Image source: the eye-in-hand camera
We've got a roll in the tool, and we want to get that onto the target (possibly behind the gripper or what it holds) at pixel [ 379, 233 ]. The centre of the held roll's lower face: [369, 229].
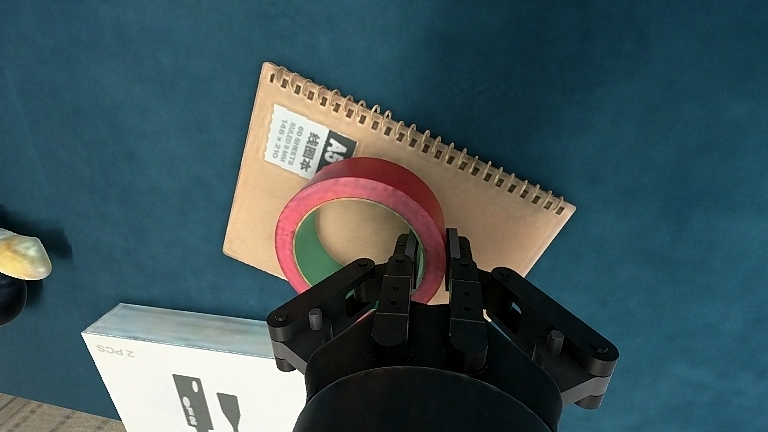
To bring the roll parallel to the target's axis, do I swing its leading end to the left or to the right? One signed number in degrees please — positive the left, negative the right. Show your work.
Leading end at [369, 229]
30 mm back along its center line: [359, 253]
If it were straight, that would be at [360, 251]
The difference has a component of 0.3 px to the left
At about 1.64 px/mm, that's 0.3 / 1.64 = 0.2 mm
Its back end leans asin(0.2 / 30) = 0° that way
So: 0
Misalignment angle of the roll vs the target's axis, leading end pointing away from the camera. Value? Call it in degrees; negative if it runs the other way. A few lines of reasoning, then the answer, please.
If it were straight, the roll would be seen about 29° from end-on
It's seen about 32° from end-on
Its back end leans 32 - 29 = 3° further from the camera, so its leading end points nearer to the camera
So: -3
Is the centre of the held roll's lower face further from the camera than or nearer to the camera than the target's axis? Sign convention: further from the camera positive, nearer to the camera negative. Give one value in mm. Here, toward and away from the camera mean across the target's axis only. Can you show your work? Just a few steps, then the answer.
Leading end at [369, 229], target at [379, 233]
Gap along the axis ≈ 4.2 mm
Pushed straight on, it lands at [370, 226]
Its miss has a component of 3.0 px nearer to the camera
Scale that way ≈ 1.25 px/mm
Offset = 3.0 / 1.25 = 2.4 mm
So: -2.4
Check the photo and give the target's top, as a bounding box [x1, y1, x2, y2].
[218, 57, 582, 359]
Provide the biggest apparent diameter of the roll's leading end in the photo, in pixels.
151
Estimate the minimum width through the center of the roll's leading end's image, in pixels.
128
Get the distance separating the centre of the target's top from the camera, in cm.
23.1 cm
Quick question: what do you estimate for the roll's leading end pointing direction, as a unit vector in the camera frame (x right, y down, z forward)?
[0.15, -0.46, 0.88]
